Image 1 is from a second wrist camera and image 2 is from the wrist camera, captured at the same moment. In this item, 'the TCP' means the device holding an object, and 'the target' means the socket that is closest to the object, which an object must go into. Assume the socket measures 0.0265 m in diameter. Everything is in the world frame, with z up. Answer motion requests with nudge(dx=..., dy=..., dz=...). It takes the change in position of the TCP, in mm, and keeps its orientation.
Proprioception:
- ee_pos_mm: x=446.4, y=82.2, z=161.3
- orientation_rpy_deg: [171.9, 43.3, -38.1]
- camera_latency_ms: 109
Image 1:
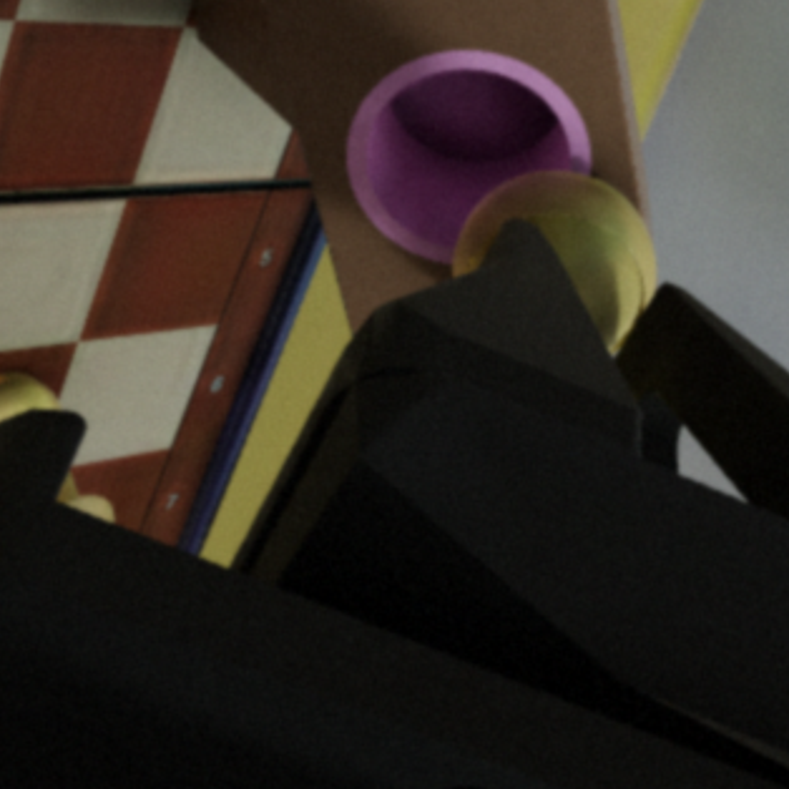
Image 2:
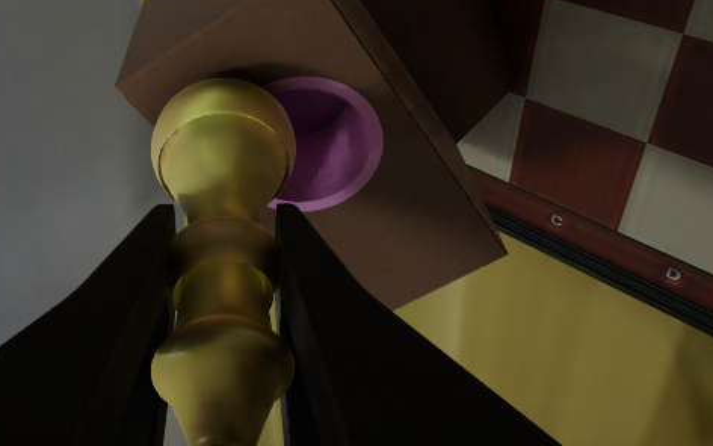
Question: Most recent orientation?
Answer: [171.9, 43.3, -38.1]
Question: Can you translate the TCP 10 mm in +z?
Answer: nudge(dx=0.0, dy=0.0, dz=10.0)
